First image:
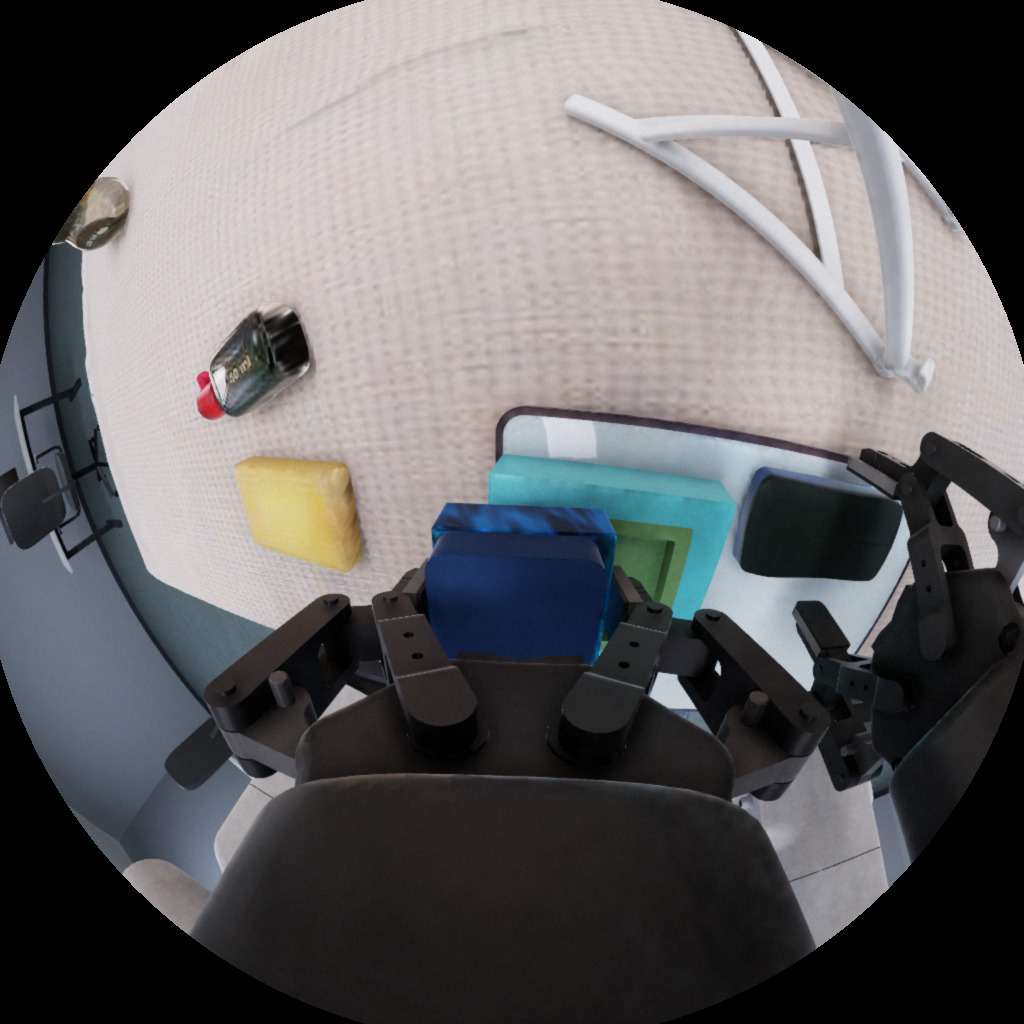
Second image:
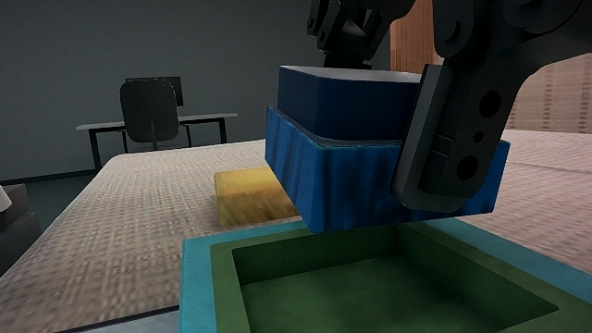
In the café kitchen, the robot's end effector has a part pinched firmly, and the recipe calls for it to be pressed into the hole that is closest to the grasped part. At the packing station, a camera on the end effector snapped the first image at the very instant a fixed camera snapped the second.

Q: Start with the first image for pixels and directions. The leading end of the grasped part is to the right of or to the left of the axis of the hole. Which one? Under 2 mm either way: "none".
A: left

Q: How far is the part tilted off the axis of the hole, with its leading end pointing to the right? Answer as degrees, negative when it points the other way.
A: -9

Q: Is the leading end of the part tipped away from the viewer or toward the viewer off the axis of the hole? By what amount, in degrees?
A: 6 degrees away

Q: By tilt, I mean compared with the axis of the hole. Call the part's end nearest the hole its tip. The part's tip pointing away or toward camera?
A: away

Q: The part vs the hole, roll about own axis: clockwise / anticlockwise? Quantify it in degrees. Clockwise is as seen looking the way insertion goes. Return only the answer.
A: 0 degrees

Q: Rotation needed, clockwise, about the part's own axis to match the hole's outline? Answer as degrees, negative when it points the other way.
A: 0

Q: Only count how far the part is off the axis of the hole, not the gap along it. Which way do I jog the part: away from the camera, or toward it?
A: away

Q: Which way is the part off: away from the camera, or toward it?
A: toward
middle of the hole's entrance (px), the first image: (594, 592)
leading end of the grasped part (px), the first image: (524, 574)
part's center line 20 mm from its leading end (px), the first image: (523, 601)
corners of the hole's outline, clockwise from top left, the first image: (527, 522), (680, 542), (645, 645), (521, 629)
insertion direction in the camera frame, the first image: [0.21, -0.44, 0.87]
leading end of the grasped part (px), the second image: (362, 183)
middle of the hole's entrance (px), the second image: (359, 275)
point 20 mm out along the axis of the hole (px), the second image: (356, 208)
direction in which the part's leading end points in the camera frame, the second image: [-0.06, 0.95, 0.31]
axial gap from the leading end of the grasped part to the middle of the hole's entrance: 1.77 cm
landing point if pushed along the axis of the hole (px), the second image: (364, 227)
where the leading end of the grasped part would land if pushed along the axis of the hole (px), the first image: (531, 552)
